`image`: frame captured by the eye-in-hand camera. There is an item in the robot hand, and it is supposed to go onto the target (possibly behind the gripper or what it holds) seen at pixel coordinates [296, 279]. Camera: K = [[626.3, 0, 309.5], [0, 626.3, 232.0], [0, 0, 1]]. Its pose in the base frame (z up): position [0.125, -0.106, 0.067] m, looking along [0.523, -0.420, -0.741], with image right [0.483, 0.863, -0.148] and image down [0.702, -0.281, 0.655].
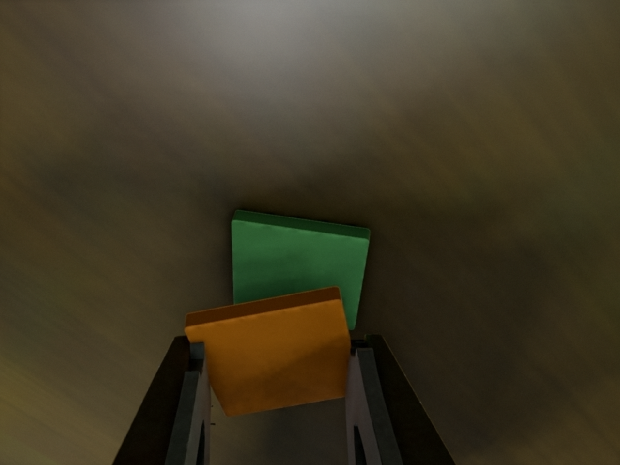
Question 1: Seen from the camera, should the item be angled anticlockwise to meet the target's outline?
No

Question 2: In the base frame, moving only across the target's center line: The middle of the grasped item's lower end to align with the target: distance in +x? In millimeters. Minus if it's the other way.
0

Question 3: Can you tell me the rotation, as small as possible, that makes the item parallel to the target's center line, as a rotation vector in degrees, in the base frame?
[12, -5, 0]

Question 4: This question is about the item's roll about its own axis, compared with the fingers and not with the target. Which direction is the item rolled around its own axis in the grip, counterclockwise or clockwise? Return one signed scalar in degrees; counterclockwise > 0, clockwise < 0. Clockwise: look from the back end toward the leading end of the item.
12.6

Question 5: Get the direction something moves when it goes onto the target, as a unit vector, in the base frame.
[0.00, 0.00, -1.00]

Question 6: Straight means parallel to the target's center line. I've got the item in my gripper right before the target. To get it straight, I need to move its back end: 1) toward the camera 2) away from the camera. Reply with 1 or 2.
2

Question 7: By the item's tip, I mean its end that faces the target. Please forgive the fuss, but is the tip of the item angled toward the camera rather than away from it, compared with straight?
No

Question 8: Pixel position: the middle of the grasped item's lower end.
[277, 348]

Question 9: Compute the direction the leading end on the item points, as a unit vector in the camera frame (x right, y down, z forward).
[-0.08, -0.64, 0.76]

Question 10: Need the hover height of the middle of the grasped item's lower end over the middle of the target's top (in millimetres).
17 mm

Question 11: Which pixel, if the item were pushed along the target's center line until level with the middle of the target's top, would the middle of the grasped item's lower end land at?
[294, 278]

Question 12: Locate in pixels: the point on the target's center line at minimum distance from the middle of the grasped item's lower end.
[280, 349]
